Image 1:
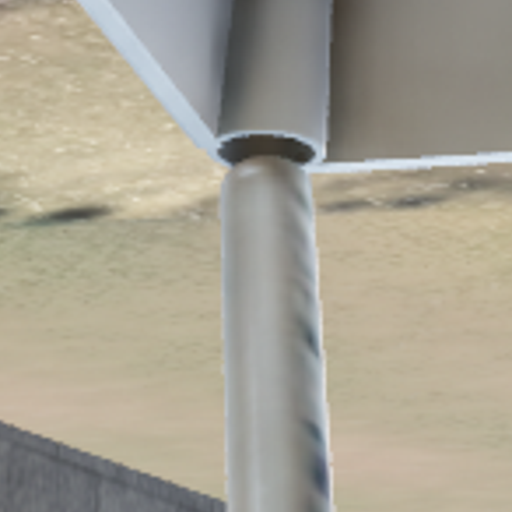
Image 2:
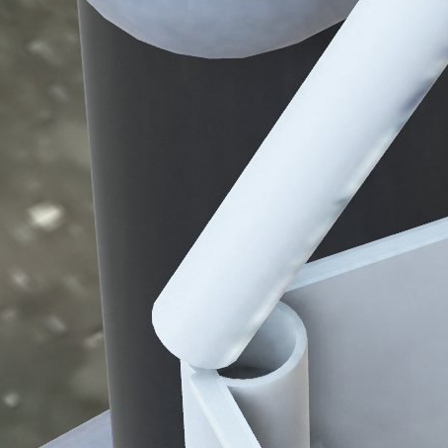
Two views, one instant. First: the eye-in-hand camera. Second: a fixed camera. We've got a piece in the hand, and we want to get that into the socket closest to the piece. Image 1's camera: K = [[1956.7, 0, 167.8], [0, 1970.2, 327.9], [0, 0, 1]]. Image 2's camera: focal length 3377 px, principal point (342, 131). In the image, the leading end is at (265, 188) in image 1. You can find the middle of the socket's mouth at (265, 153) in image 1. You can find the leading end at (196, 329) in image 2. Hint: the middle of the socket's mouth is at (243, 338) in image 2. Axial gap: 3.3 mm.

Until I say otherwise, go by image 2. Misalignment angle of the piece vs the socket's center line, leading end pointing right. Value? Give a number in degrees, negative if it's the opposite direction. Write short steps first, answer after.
Leading end at (196, 329)
50 mm back along its center line: (354, 102)
If it were straight, that would be at (182, 74)
The difference has a component of 170.4 px right
At about 7.55 px/mm, that's 170.4 / 7.55 = 22.6 mm
Its back end leans asin(22.6 / 50) = 27° that way, so its leading end points left
Answer: -27
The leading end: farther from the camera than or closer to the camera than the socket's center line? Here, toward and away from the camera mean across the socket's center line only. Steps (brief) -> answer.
Image 2: leading end at (196, 329), socket at (243, 338)
Image 1: leading end at (265, 188), socket at (265, 153)
Let g be the gap along the axis, d the offset away from image 2's camera, and s the offset to the right in image 2
s ≈ -6.6 mm
In image 2 it looks 1.6 mm out along the axis: 0.67 g + 0.74 d + 0.01 s = 1.6
In image 1 it looks 5.5 mm out along the axis: 0.93 g - 0.03 d - 0.36 s = 5.5
Solving: g = 3.3 mm, d = -0.8 mm
Answer: Closer
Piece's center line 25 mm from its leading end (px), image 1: (271, 306)
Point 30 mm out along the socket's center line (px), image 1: (257, 343)
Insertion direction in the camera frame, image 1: [0.05, -0.96, 0.27]
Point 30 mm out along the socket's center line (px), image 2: (237, 192)
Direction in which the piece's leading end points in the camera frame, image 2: [-0.45, 0.64, 0.63]
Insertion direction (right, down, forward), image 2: [0.01, 0.71, 0.70]
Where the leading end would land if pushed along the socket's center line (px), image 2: (197, 345)
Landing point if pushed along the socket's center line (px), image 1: (266, 168)
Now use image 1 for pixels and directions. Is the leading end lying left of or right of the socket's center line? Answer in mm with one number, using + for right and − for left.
0.2
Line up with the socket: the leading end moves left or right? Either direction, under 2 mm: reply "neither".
neither
